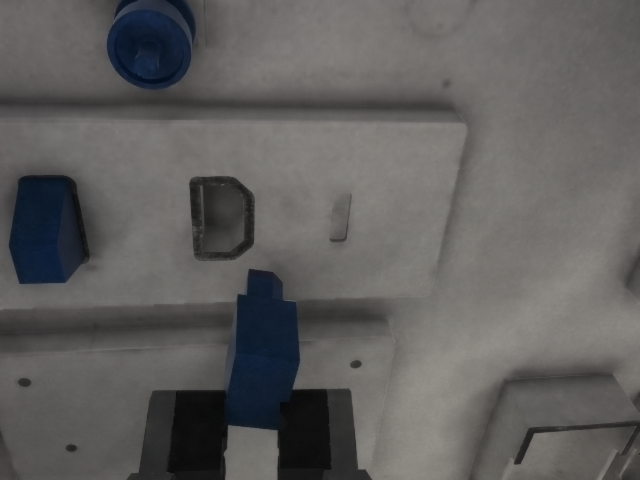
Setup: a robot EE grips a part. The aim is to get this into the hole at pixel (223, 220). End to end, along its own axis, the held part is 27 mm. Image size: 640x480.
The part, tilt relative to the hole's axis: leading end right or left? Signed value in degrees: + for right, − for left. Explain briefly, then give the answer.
Leading end at [260, 300]
20 mm back along its center line: [257, 366]
If it were straight, that would be at [265, 365]
The difference has a component of 8.5 px left
At about 4.94 px/mm, that's 8.5 / 4.94 = 1.7 mm
Its back end leans asin(1.7 / 20) = 5° that way, so its leading end points right
Final answer: 5
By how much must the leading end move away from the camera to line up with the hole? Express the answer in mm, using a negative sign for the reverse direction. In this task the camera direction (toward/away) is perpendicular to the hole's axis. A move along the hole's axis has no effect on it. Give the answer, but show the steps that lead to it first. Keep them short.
Leading end at [260, 300], hole at [223, 220]
Gap along the axis ≈ 13.2 mm
Pushed straight in, it lands at [257, 265]
Its miss has a component of 45.9 px away from the camera
Scale that way ≈ 3.38 px/mm
Offset = 45.9 / 3.38 = 13.6 mm
Final answer: -13.6
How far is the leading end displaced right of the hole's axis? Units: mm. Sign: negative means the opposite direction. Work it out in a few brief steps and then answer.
Leading end at [260, 300], hole at [223, 220]
Gap along the axis ≈ 13.2 mm
Pushed straight in, it lands at [257, 265]
Its miss has a component of 32.7 px right
Scale that way ≈ 4.21 px/mm
Offset = 32.7 / 4.21 = 7.8 mm
Final answer: 7.8
